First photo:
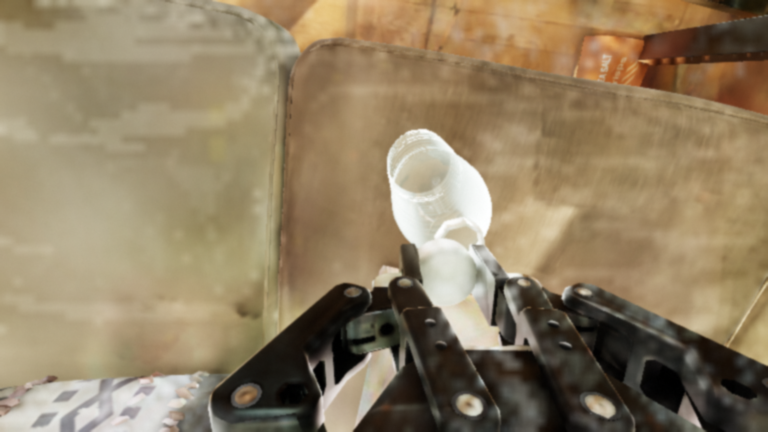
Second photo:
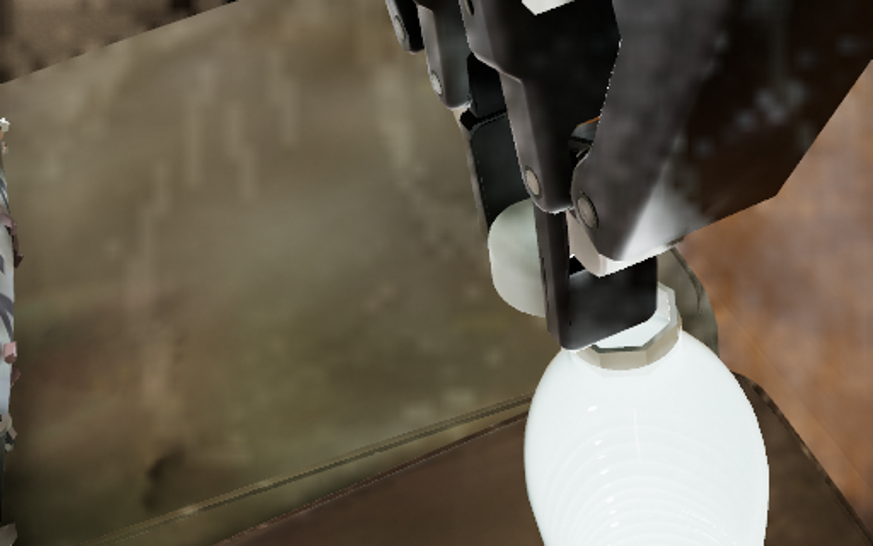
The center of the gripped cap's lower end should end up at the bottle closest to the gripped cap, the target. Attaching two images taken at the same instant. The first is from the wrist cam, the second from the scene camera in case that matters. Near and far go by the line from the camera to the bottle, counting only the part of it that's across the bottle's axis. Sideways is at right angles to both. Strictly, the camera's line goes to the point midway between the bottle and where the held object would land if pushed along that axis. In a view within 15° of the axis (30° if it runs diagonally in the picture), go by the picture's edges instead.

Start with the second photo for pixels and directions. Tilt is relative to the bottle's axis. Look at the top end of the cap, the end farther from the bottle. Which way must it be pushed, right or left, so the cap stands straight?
Left

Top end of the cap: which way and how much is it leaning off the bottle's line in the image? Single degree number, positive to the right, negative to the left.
6°

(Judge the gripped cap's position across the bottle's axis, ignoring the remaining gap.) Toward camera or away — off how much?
7.0 mm away from the camera.

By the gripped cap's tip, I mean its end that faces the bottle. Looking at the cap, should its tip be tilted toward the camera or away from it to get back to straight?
away

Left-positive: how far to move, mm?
-11.2 mm

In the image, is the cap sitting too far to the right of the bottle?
No

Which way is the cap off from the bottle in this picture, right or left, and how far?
Left, 11.2 mm
